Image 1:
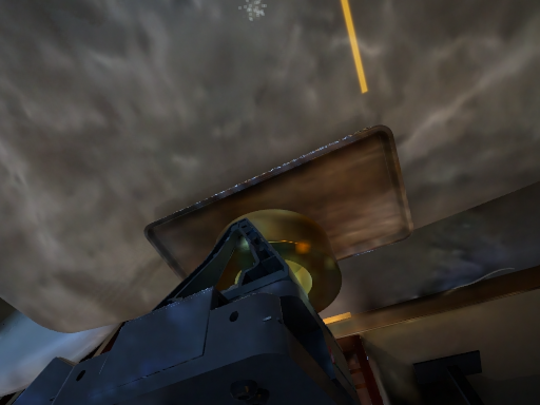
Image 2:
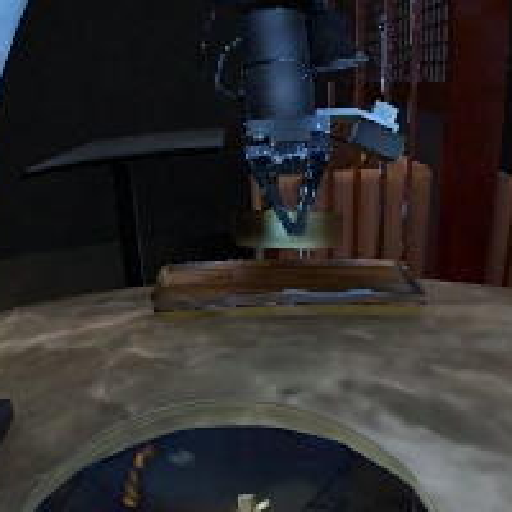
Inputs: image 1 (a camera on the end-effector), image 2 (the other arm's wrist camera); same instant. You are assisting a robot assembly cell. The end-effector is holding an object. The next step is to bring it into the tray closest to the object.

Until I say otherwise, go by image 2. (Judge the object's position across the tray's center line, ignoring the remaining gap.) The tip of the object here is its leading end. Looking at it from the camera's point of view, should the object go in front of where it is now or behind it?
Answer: front
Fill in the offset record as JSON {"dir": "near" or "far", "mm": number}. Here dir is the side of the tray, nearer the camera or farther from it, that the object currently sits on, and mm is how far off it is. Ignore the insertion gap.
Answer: {"dir": "far", "mm": 4.0}
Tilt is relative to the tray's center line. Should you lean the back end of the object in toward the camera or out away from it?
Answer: toward
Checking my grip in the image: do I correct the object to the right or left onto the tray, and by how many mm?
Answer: Left, 2.3 mm
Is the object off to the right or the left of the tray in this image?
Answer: The right
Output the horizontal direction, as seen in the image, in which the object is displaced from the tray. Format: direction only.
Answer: right
